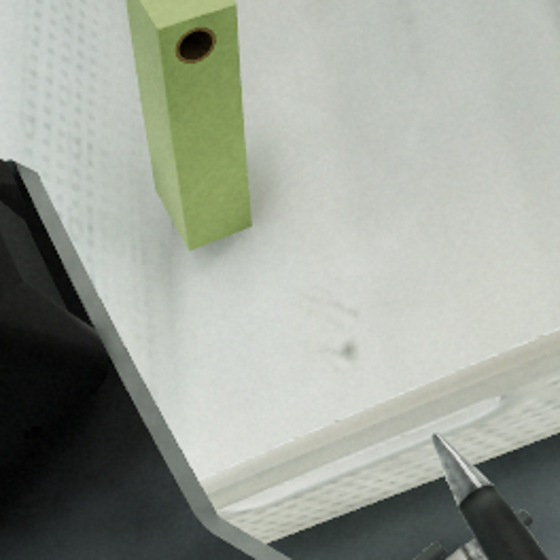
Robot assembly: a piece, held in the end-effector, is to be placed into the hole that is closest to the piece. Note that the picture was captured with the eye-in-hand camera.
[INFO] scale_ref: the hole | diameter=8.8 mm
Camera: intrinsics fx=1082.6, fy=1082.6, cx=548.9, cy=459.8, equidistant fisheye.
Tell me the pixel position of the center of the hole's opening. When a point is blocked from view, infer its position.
x=195, y=45

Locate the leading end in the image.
x=434, y=435

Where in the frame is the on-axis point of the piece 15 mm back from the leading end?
x=476, y=497

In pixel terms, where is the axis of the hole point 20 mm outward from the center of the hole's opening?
x=225, y=91

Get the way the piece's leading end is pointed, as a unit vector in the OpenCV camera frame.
[-0.55, -0.77, 0.33]

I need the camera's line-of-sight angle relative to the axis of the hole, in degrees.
41°

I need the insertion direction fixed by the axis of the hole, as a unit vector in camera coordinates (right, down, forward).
[-0.54, -0.76, 0.34]

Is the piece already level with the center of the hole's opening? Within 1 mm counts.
no

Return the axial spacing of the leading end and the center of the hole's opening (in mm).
124.2 mm

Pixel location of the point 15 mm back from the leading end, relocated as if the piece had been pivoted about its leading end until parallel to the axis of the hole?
x=476, y=497

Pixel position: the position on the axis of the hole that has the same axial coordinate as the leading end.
x=445, y=422

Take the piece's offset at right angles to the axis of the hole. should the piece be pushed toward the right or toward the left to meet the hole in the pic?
toward the right

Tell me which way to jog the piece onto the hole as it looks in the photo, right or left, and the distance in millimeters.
Right, 2.9 millimeters

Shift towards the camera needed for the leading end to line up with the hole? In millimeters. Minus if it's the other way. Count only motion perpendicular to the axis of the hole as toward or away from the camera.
1.9

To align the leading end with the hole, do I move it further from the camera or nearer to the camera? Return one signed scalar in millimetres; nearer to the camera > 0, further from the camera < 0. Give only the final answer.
1.9

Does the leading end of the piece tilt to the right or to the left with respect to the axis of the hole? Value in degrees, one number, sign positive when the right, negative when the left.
0
